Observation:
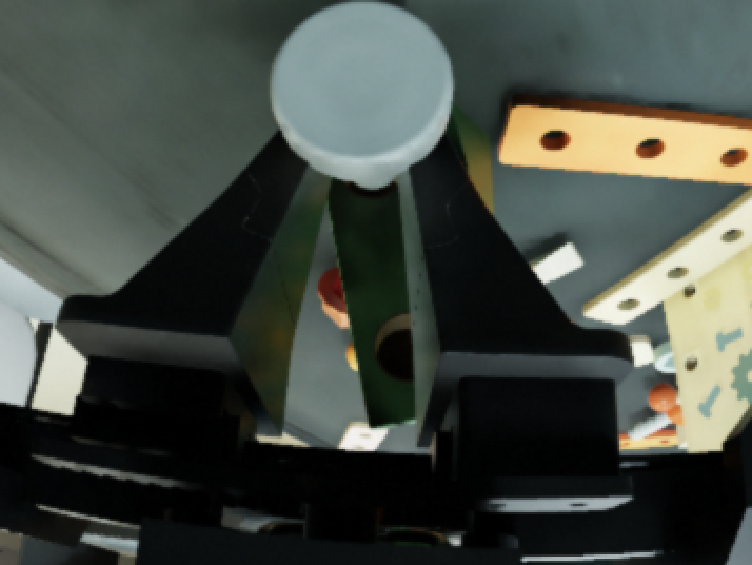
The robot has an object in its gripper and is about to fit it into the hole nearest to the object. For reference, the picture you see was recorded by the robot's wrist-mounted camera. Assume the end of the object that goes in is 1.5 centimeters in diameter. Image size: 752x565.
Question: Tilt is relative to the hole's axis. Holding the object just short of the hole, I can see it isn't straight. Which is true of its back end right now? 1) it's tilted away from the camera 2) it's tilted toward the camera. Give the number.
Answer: 2
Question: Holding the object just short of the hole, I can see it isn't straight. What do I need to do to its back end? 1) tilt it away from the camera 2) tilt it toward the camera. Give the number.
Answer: 1
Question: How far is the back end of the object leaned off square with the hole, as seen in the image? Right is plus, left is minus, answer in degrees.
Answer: -2°
